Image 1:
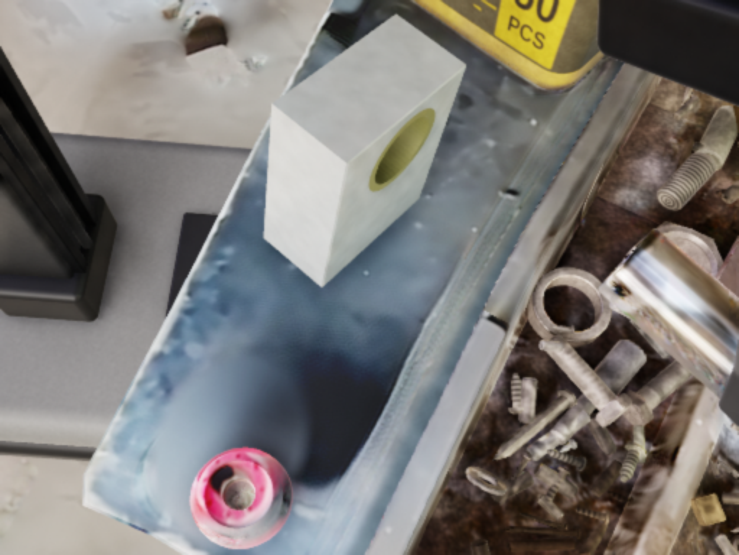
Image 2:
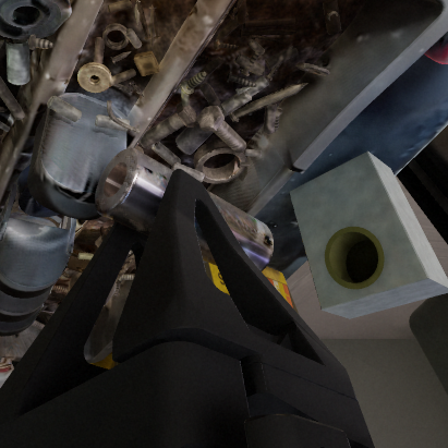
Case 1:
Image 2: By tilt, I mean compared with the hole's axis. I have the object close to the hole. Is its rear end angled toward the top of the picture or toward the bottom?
Top
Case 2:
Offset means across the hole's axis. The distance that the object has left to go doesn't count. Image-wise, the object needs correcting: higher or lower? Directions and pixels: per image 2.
Higher
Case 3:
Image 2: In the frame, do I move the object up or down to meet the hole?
up
